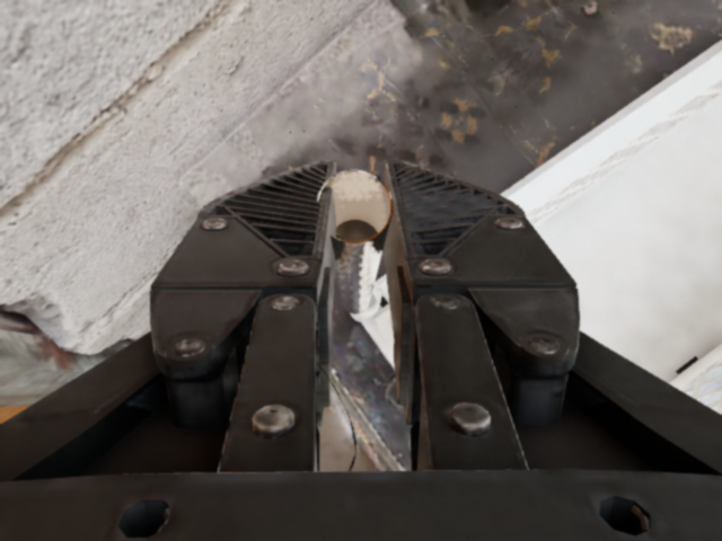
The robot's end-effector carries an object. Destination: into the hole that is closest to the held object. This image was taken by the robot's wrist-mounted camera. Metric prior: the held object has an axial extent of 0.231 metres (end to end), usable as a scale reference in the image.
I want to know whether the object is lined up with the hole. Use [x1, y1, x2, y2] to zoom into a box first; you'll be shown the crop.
[290, 230, 410, 350]
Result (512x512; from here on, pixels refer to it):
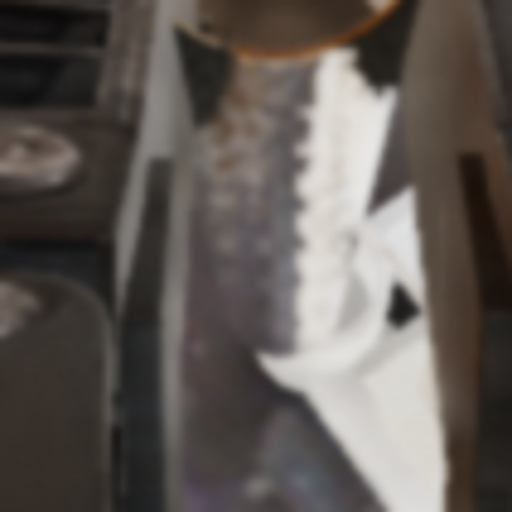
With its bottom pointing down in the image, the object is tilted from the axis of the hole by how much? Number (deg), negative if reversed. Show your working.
Bottom at (283, 301)
50 mm back along its center line: (282, 266)
If it were straight, that would be at (281, 237)
The difference has a component of 29.0 px down in the image
At about 8.3 px/mm, that's 29.0 / 8.3 = 3.5 mm
Its back end leans asin(3.5 / 50) = 4° that way, so its bottom points up in the image
Final answer: -4
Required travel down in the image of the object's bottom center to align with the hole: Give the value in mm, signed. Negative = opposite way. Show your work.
Bottom at (283, 301), hole at (319, 279)
Gap along the axis ≈ 4.8 mm
Pushed straight in, it lands at (283, 306)
Its miss has a component of 27.5 px down in the image
Scale that way ≈ 7.05 px/mm
Offset = 27.5 / 7.05 = 3.9 mm
Final answer: -3.9
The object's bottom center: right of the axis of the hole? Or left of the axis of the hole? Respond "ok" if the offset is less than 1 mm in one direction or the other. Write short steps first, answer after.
Bottom at (283, 301), hole at (319, 279)
Gap along the axis ≈ 4.8 mm
Pushed straight in, it lands at (283, 306)
Its miss has a component of 35.9 px left
Scale that way ≈ 7.19 px/mm
Offset = 35.9 / 7.19 = 5.0 mm
Final answer: left
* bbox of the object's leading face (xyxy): [226, 245, 339, 357]
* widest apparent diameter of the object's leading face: 114 px
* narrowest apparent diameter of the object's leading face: 111 px
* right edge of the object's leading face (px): (340, 301)
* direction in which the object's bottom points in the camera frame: [-0.01, 0.13, 0.99]
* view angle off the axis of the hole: 9 deg
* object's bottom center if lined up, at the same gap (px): (319, 273)
